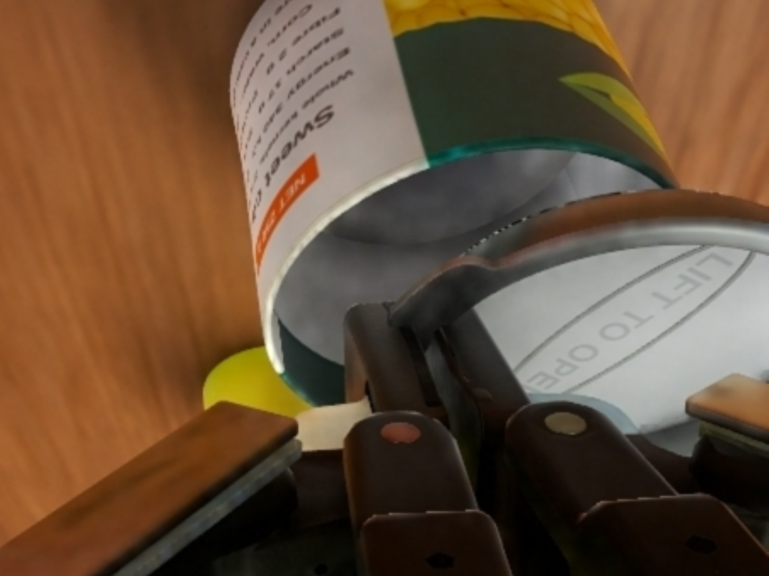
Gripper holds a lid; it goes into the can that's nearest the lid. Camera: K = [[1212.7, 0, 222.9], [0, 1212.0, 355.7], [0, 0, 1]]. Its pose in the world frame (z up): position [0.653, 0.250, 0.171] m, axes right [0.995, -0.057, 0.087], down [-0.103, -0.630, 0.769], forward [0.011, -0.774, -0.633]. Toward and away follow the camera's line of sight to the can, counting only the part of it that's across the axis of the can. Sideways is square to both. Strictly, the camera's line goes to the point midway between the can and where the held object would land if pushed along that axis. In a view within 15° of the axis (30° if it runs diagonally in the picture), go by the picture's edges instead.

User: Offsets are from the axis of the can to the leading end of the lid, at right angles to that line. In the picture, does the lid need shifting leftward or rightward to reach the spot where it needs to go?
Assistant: It needs shifting leftward.

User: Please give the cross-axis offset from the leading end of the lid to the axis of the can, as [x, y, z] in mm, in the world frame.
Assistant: [-17.8, 0.8, 0.0]

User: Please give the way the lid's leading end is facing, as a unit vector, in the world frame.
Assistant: [0.11, 0.05, -0.99]

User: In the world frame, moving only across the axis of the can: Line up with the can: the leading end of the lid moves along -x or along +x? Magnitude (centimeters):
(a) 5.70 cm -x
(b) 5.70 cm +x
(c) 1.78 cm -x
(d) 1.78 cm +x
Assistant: c

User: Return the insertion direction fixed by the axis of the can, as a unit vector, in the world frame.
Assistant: [0.00, 0.00, -1.00]

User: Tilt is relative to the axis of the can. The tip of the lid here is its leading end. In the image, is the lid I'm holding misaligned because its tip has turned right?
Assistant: Yes

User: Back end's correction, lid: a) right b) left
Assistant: a

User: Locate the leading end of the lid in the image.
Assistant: (610, 327)

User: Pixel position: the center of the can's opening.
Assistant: (482, 309)

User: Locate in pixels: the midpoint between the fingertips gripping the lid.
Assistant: (405, 366)

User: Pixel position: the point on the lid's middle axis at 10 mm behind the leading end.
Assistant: (623, 383)

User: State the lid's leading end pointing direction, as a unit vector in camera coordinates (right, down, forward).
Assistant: [0.02, -0.81, 0.59]

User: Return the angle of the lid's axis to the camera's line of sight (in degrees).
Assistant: 54.0°

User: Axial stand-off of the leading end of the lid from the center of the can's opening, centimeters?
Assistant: 0.53 cm

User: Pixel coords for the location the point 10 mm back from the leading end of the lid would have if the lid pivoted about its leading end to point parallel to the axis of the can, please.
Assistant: (631, 381)

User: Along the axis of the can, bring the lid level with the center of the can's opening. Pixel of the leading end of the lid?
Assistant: (600, 300)
